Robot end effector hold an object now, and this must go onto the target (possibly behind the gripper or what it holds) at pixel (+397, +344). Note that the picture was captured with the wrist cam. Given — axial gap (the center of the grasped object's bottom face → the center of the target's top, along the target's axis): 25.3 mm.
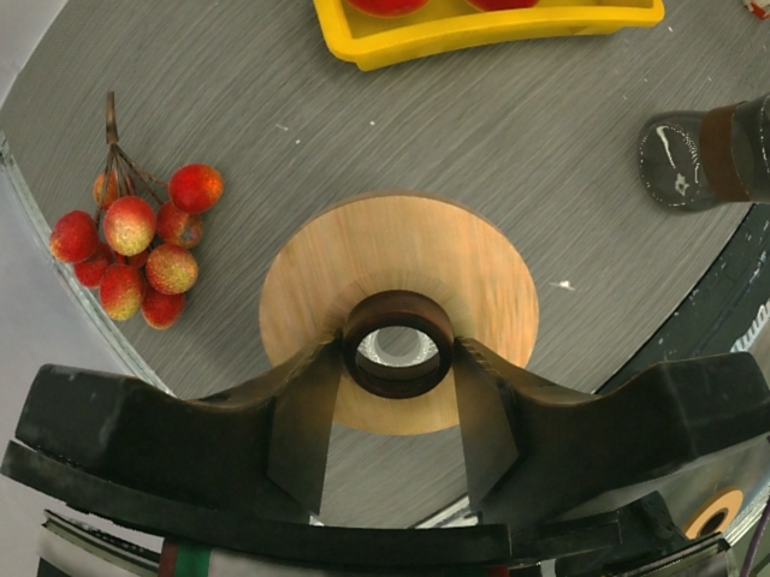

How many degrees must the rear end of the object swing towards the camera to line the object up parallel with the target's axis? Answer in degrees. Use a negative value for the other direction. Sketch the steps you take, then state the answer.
Leading end at [398, 324]
20 mm back along its center line: [397, 350]
If it were straight, that would be at [398, 339]
The difference has a component of 12.2 px further from the camera
At about 2.37 px/mm, that's 12.2 / 2.37 = 5.1 mm
Its rear end leans asin(5.1 / 20) = 15° that way, so its leading end points nearer to the camera
Final answer: 15
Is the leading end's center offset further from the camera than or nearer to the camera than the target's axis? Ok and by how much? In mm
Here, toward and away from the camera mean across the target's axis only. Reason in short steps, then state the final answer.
Leading end at [398, 324], target at [397, 344]
Gap along the axis ≈ 25.3 mm
Pushed straight on, it lands at [399, 310]
Its miss has a component of 34.6 px nearer to the camera
Scale that way ≈ 1.84 px/mm
Offset = 34.6 / 1.84 = 18.8 mm
Final answer: nearer, 18.8 mm
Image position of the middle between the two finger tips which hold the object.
[397, 330]
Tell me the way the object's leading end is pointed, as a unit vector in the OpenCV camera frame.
[0.05, -0.44, 0.90]
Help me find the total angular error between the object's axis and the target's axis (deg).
15 deg
